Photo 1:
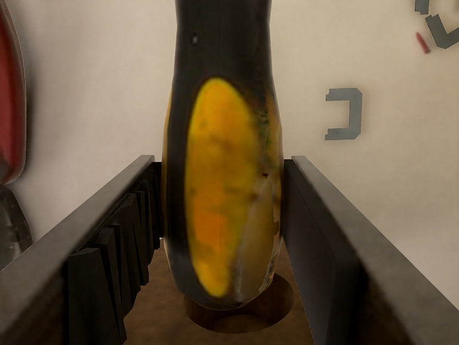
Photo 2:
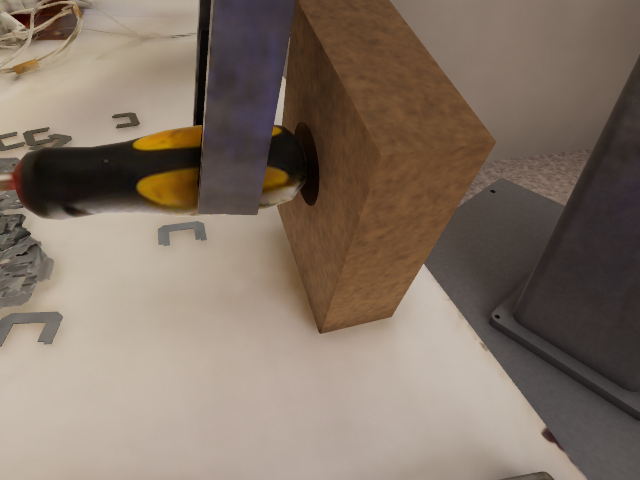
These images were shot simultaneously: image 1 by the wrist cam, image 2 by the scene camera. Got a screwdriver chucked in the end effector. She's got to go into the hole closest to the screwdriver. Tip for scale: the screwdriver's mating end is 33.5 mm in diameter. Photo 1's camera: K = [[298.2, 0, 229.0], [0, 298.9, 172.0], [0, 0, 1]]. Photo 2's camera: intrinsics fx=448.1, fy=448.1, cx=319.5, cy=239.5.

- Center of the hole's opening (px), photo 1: x=238, y=294
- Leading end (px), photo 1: x=222, y=295
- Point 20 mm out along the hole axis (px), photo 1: x=234, y=233
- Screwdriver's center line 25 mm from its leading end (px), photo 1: x=223, y=214
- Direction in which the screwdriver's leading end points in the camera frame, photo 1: [-0.02, 0.99, 0.16]
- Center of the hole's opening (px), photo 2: x=305, y=164
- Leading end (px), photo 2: x=303, y=162
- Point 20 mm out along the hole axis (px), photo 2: x=257, y=170
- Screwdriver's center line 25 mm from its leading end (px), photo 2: x=239, y=168
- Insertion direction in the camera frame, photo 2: [0.94, -0.16, 0.29]
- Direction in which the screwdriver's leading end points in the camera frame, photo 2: [0.97, -0.13, 0.22]
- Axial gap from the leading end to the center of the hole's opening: 2.4 mm
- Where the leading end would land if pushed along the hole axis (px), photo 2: x=309, y=161
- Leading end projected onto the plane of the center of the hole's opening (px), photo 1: x=223, y=302

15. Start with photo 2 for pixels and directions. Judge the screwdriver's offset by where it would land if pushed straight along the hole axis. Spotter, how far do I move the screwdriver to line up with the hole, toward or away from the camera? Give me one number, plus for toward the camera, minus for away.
-6.0 mm

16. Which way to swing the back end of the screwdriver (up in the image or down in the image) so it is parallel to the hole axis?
Down

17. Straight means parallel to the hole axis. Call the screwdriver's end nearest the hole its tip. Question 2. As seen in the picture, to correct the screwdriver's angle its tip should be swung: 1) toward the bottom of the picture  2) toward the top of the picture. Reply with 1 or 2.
2

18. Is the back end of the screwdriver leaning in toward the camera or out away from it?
away

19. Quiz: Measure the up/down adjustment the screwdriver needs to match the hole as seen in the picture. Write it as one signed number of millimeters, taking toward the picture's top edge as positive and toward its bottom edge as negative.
-0.9 mm

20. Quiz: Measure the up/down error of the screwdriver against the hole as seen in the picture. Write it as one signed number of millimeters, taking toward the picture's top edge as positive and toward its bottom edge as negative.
+0.9 mm

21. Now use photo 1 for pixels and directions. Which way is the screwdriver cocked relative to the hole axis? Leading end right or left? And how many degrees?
5° left
